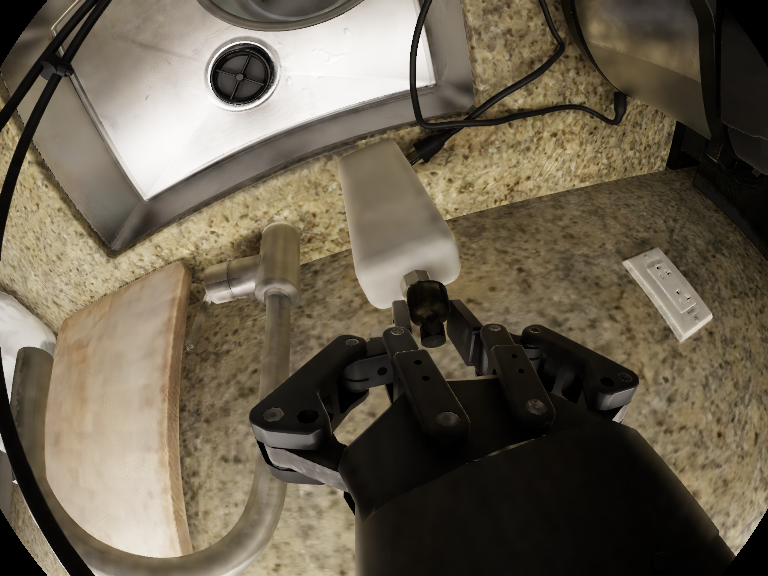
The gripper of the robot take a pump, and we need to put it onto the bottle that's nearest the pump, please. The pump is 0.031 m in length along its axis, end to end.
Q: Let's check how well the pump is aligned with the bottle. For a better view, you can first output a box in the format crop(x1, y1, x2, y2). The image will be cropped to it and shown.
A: crop(360, 220, 500, 360)
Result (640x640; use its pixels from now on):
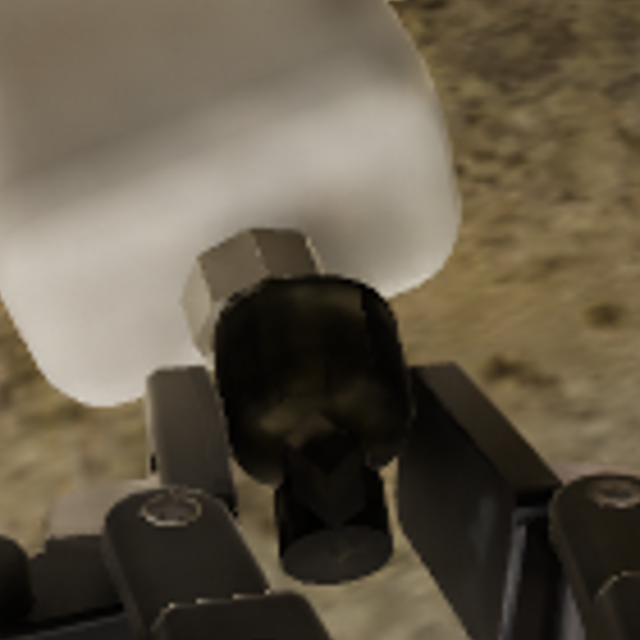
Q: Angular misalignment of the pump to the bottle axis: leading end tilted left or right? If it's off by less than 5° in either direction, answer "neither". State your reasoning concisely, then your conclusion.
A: Leading end at [304, 337]
30 mm back along its center line: [337, 556]
If it were straight, that would be at [376, 535]
The difference has a component of 43.6 px left
At about 8.96 px/mm, that's 43.6 / 8.96 = 4.9 mm
Its rear end leans asin(4.9 / 30) = 9° that way, so its leading end points right
Final answer: right
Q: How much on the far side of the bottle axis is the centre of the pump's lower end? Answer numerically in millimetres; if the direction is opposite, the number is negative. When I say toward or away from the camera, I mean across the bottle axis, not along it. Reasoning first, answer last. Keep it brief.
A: Leading end at [304, 337], bottle at [269, 329]
Gap along the axis ≈ 6.2 mm
Pushed straight on, it lands at [291, 300]
Its miss has a component of 19.5 px towards the camera
Scale that way ≈ 5.02 px/mm
Offset = 19.5 / 5.02 = 3.9 mm
Final answer: -3.9
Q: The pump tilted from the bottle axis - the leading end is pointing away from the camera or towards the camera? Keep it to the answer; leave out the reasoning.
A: towards
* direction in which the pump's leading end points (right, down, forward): [-0.05, -0.81, 0.58]
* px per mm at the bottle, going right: 7.8
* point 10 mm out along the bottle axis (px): [289, 388]
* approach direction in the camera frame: [-0.18, -0.72, 0.67]
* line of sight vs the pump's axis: 56°
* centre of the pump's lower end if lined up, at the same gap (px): [282, 365]
